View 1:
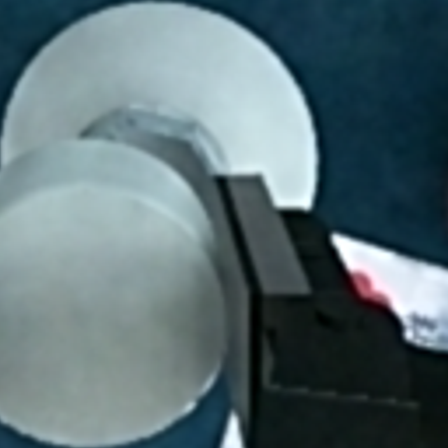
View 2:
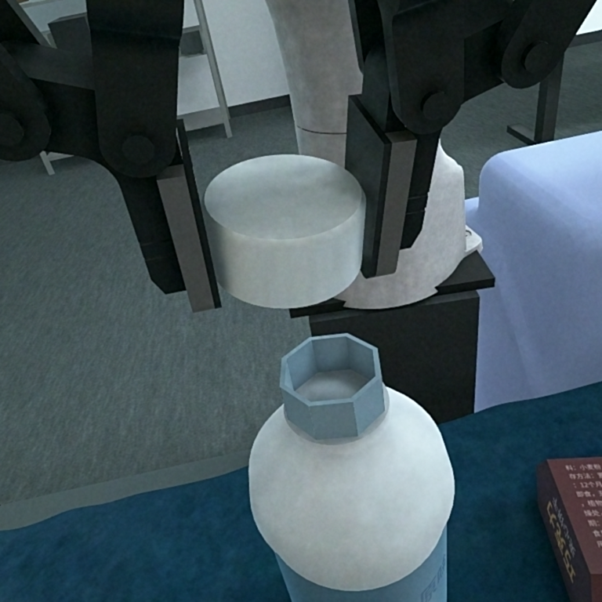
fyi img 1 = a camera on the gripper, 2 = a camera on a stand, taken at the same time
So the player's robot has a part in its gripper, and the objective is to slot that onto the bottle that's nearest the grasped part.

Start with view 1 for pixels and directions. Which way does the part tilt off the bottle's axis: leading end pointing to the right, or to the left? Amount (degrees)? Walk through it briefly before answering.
Leading end at (85, 262)
10 mm back along its center line: (86, 295)
If it were straight, that would be at (77, 283)
The difference has a component of 8.4 px to the right
At about 7.69 px/mm, that's 8.4 / 7.69 = 1.1 mm
Its back end leans asin(1.1 / 10) = 6° that way, so its leading end points to the left
Final answer: 6 deg left
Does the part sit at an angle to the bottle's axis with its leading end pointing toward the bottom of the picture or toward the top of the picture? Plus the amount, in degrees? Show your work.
Leading end at (85, 262)
10 mm back along its center line: (86, 295)
If it were straight, that would be at (77, 283)
The difference has a component of 12.8 px toward the bottom of the picture
At about 7.68 px/mm, that's 12.8 / 7.68 = 1.7 mm
Its back end leans asin(1.7 / 10) = 10° that way, so its leading end points toward the top of the picture
Final answer: 10 deg up
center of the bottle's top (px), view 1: (141, 205)
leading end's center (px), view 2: (286, 256)
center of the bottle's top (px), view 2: (329, 367)
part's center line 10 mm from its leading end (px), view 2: (284, 221)
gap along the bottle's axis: 38.7 mm
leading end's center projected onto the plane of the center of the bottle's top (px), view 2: (310, 372)
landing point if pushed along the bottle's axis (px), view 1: (109, 205)
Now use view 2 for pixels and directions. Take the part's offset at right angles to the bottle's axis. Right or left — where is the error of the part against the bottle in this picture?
Left
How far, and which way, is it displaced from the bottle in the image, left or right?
5.5 mm left
